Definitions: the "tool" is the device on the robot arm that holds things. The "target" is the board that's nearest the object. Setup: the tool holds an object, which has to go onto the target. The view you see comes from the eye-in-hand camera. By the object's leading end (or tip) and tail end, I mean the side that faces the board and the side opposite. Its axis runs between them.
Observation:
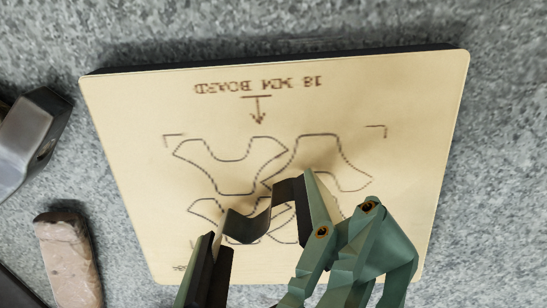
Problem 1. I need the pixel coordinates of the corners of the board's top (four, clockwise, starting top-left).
[73, 75], [473, 47], [420, 282], [155, 286]

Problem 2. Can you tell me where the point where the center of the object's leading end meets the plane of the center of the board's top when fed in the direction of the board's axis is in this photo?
[257, 197]

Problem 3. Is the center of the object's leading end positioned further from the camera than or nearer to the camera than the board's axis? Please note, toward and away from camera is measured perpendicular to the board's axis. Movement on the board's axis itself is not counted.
Further

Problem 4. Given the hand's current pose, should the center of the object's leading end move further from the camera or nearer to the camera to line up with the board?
Nearer

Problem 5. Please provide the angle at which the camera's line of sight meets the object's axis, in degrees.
35

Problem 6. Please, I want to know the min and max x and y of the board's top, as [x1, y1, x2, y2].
[73, 47, 473, 286]

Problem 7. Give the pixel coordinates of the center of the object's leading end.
[256, 204]

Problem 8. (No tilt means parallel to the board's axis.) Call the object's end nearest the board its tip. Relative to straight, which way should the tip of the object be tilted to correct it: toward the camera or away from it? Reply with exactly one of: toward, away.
toward

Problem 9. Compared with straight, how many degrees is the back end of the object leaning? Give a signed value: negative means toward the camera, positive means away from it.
-3°

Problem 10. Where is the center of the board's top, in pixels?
[275, 196]

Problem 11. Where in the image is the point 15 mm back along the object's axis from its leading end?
[254, 219]

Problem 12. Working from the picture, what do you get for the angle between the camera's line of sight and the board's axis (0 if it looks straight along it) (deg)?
37

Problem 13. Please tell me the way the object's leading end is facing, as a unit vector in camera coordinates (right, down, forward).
[0.05, -0.43, 0.90]
